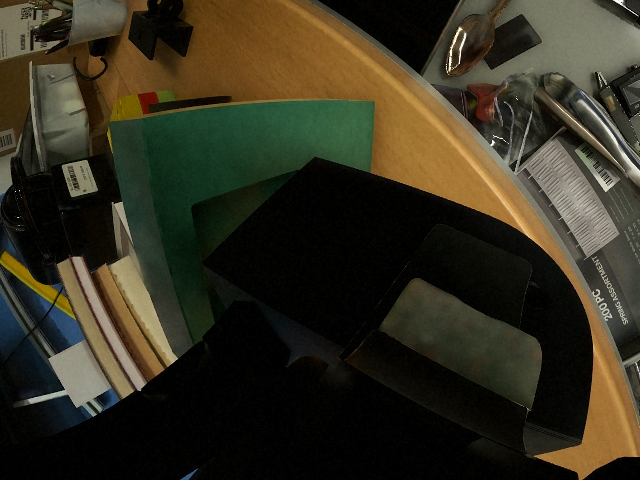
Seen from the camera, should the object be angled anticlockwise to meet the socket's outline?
No
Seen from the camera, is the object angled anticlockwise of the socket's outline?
Yes
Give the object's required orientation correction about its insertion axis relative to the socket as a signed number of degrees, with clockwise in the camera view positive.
18°
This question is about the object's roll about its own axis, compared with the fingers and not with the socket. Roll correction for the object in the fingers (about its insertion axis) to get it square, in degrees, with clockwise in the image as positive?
7°
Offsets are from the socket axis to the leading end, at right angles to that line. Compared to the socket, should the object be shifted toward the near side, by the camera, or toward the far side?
Toward the far side, 9 mm.
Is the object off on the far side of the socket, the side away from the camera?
No
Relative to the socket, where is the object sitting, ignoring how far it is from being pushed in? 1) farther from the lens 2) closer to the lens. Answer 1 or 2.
2
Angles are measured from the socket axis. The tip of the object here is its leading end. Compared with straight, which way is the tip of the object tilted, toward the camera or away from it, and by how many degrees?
Toward the camera, 10°
